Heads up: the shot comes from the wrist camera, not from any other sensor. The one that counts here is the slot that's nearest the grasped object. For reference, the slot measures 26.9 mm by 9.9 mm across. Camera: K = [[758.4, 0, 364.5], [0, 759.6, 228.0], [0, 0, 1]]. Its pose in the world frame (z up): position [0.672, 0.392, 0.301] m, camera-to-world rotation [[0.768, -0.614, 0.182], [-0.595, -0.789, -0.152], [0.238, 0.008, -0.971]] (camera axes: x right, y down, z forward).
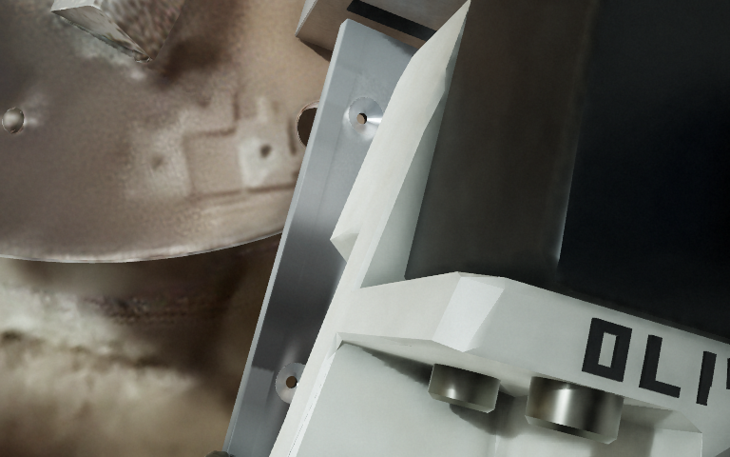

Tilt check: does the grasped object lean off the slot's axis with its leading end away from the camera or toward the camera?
Away
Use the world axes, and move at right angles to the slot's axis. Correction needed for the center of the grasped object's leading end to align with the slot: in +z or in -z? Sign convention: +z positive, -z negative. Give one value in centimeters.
0.04
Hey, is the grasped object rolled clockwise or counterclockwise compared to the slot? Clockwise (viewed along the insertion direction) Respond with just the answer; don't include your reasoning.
Clockwise
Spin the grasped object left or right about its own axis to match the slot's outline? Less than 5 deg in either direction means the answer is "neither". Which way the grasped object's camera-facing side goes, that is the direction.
Left
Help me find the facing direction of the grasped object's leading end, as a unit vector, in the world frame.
[0.81, 0.58, -0.12]
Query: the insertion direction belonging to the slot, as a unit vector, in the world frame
[0.82, 0.57, 0.00]
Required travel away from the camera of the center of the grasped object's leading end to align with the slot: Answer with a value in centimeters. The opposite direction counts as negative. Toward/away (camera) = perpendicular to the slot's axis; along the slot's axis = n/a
0.02
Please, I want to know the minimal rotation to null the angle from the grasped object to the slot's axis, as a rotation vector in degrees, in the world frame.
[4, -6, -1]
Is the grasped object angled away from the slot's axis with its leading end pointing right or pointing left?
Left
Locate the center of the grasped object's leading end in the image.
(384, 37)
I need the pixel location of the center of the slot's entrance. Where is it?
(401, 24)
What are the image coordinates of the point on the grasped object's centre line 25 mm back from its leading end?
(358, 133)
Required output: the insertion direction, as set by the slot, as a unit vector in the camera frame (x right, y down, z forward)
[0.29, -0.95, 0.06]
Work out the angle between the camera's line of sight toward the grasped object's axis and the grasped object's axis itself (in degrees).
65.6
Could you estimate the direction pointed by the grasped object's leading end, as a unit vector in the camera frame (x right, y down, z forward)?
[0.25, -0.95, 0.18]
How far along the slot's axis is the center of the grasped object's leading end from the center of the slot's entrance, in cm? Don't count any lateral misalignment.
0.45 cm
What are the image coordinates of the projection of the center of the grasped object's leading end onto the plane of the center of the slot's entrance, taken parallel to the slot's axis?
(389, 20)
